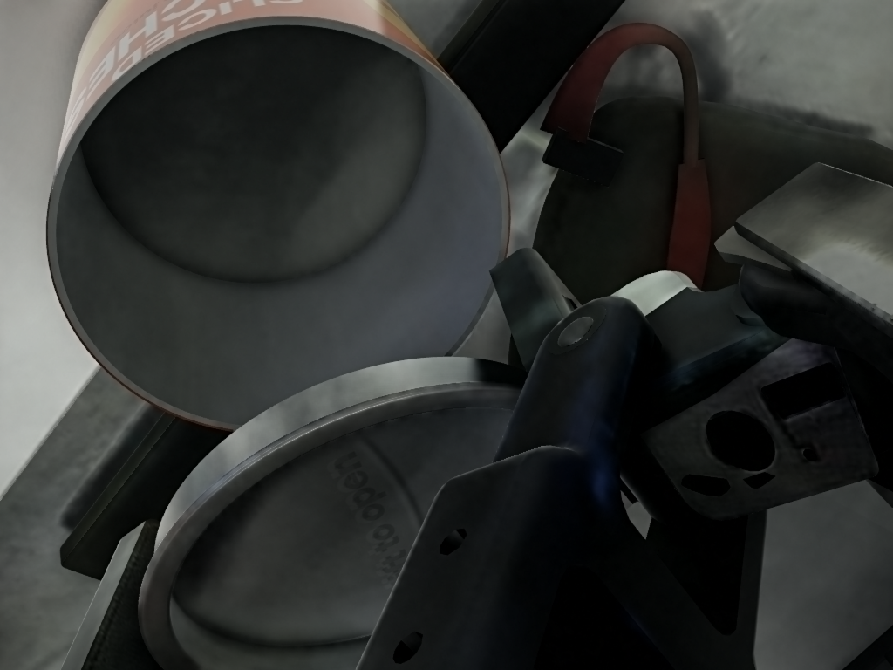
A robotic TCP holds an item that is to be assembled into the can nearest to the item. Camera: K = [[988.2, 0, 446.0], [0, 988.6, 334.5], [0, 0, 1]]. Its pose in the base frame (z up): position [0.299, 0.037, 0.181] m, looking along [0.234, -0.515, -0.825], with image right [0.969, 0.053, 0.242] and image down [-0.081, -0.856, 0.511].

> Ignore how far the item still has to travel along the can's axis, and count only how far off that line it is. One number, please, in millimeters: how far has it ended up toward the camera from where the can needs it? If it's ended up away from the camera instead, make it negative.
-31.3 mm
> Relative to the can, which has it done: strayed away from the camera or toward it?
away
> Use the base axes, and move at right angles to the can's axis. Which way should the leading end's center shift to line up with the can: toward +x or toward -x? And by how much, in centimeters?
-x, 0.85 cm
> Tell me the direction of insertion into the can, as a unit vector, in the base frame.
[0.00, 0.00, -1.00]
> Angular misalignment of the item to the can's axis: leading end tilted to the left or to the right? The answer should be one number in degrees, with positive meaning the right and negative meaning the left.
-4
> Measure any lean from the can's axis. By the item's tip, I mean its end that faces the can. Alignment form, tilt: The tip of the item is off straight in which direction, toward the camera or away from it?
The tip is off straight by 13° toward the camera.
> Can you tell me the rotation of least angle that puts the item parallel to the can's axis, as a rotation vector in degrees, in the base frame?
[-12, -7, 0]
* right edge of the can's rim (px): (501, 193)
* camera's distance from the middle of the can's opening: 14.0 cm
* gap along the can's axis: 2.40 cm
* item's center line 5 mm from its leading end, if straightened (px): (386, 542)
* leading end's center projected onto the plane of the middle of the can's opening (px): (351, 416)
